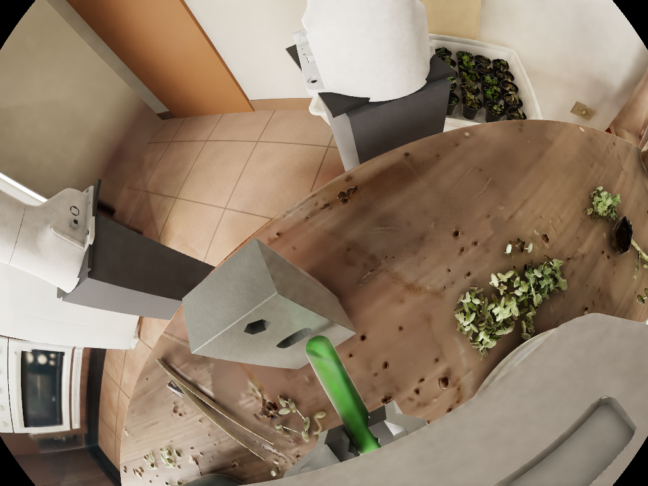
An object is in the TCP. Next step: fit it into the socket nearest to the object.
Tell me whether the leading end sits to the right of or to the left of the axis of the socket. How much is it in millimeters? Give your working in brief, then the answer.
Leading end at [313, 337], socket at [294, 338]
Gap along the axis ≈ 3.2 mm
Pushed straight in, it lands at [311, 332]
Its miss has a component of 17.4 px to the right
Scale that way ≈ 1.84 px/mm
Offset = 17.4 / 1.84 = 9.5 mm
Answer: Right, 9.5 mm

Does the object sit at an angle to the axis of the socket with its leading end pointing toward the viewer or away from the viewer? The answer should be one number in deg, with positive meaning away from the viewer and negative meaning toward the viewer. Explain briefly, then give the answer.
If it were straight, the object would be seen about 70° from end-on
It's seen about 78° from end-on
Its tail end leans 78 - 70 = 8° away from the viewer, so its leading end points toward the viewer
Answer: -8

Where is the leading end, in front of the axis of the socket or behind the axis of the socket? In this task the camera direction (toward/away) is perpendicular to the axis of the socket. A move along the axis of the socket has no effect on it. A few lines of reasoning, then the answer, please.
Leading end at [313, 337], socket at [294, 338]
Gap along the axis ≈ 3.2 mm
Pushed straight in, it lands at [311, 332]
Its miss has a component of 1.5 px away from the viewer
Scale that way ≈ 0.68 px/mm
Offset = 1.5 / 0.68 = 2.2 mm
Answer: Behind
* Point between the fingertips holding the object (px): [364, 425]
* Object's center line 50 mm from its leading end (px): [355, 419]
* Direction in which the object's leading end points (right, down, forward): [-0.43, -0.76, 0.49]
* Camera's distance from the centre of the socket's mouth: 14.2 cm
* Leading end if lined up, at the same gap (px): [297, 343]
